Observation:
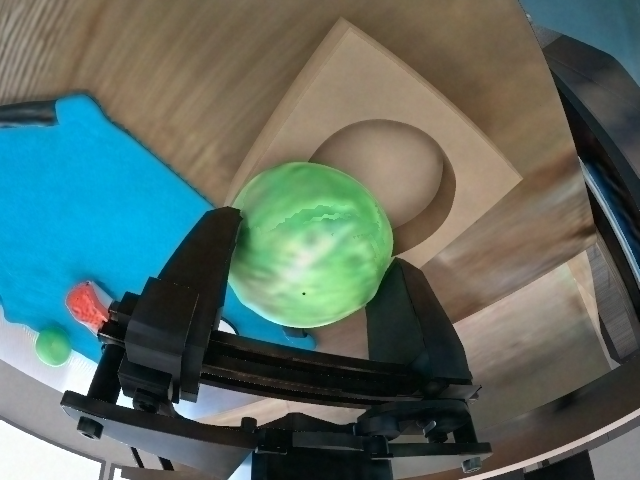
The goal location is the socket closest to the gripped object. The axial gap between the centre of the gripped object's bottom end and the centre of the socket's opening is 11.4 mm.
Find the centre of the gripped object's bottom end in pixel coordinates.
(305, 243)

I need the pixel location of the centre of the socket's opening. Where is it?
(376, 200)

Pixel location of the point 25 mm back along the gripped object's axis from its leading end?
(305, 290)

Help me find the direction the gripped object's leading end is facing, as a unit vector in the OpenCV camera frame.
[-0.04, -0.57, 0.82]

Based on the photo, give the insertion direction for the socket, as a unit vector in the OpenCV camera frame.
[-0.02, -0.69, 0.72]

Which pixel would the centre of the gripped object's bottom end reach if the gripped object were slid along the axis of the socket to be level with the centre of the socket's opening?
(306, 222)

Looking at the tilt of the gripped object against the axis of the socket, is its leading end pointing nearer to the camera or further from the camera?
Further

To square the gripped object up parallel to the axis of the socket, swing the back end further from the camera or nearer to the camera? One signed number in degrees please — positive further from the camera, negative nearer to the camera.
9

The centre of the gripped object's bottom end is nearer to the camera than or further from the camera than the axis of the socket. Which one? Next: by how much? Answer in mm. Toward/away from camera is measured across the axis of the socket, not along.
Further, 7.6 mm

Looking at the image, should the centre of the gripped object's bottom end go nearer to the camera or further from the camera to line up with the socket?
Nearer
